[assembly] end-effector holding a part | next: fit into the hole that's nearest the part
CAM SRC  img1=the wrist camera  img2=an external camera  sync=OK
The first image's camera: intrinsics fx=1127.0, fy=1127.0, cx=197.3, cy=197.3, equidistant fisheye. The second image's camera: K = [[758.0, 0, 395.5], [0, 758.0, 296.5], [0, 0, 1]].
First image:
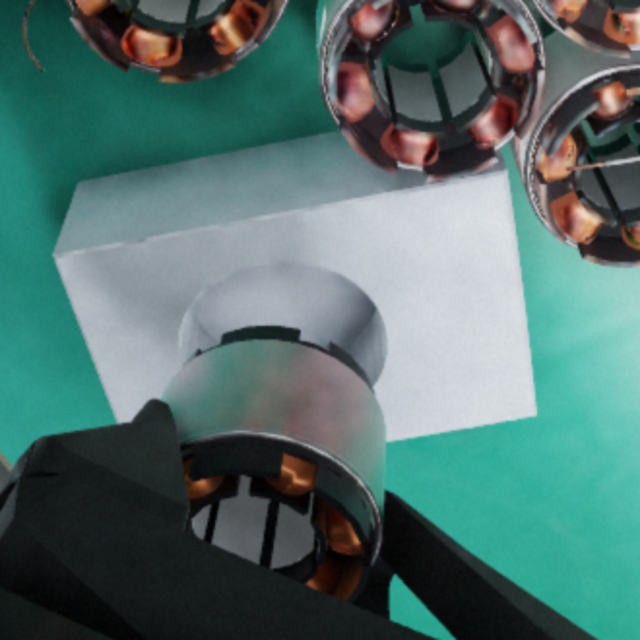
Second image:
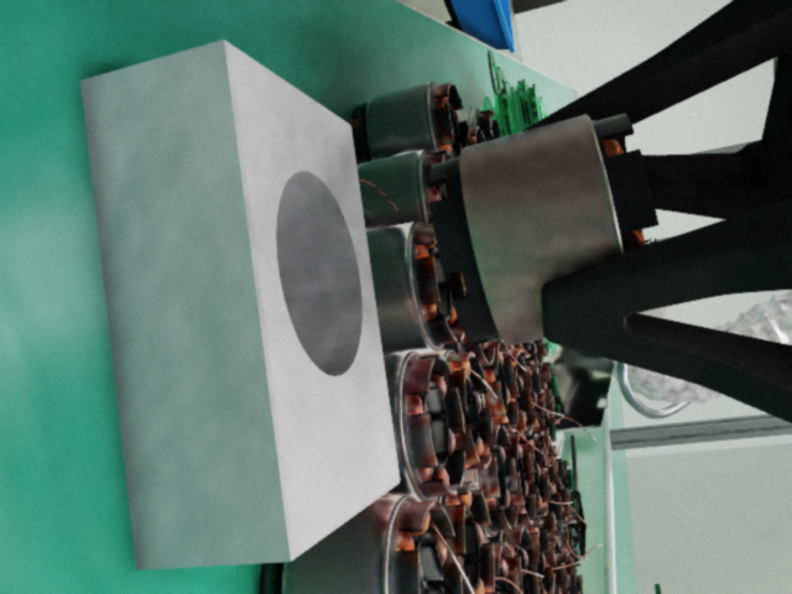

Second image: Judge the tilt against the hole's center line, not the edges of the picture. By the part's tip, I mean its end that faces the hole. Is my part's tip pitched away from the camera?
No.
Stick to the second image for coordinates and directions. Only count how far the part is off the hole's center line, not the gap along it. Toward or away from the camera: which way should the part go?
Toward the camera
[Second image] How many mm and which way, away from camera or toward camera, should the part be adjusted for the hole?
6.4 mm toward the camera.
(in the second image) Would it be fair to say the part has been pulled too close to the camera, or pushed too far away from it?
pushed
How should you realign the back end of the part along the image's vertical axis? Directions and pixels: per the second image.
Tilt it down
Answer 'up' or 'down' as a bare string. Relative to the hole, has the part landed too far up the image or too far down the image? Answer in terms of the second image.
down
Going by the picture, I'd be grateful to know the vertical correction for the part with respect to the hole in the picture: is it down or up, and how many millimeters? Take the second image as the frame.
Up, 1.0 mm
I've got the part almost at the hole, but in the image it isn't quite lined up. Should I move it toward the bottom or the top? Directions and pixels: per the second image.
top
